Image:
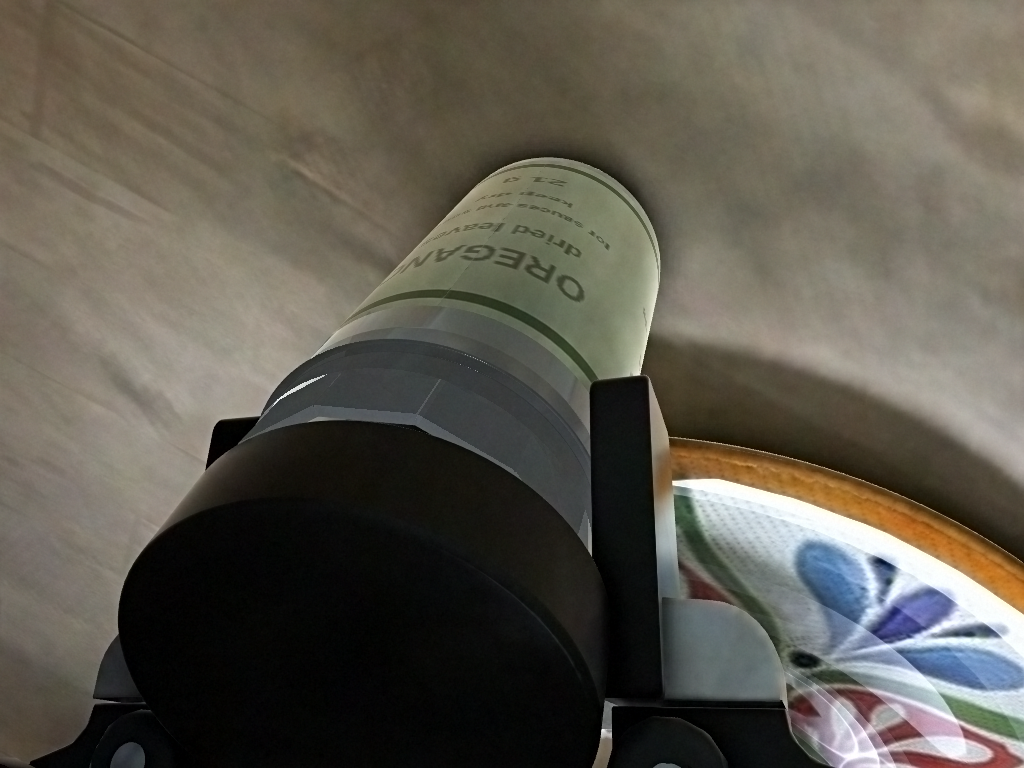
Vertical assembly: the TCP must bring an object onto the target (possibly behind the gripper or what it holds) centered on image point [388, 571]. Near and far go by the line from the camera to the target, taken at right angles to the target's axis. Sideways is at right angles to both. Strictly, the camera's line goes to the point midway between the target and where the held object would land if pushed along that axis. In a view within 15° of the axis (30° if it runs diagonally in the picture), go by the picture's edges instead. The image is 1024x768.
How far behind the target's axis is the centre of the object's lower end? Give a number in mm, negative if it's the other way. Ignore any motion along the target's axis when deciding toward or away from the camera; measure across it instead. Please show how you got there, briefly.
Leading end at (389, 603), target at (388, 571)
Gap along the axis ≈ 2.5 mm
Pushed straight on, it lands at (397, 588)
Its miss has a component of 10.1 px away from the viewer
Scale that way ≈ 6.12 px/mm
Offset = 10.1 / 6.12 = 1.7 mm
So: +1.7
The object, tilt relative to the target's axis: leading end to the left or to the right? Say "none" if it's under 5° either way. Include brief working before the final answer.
Leading end at (389, 603)
10 mm back along its center line: (360, 672)
If it were straight, that would be at (355, 669)
The difference has a component of 5.9 px to the right
At about 9.6 px/mm, that's 5.9 / 9.6 = 0.6 mm
Its back end leans asin(0.6 / 10) = 3° that way, so its leading end points to the left
So: none
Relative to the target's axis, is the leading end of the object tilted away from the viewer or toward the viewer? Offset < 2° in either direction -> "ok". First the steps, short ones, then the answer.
Leading end at (389, 603)
10 mm back along its center line: (360, 672)
If it were straight, that would be at (355, 669)
The difference has a component of 0.5 px away from the viewer
At about 6.24 px/mm, that's 0.5 / 6.24 = 0.1 mm
Its back end leans asin(0.1 / 10) = 1° that way, so its leading end points toward the viewer
So: ok
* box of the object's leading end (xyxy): [180, 418, 612, 748]
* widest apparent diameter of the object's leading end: 449 px
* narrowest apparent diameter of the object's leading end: 306 px
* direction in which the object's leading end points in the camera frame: [0.18, -0.51, 0.84]
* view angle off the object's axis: 49°
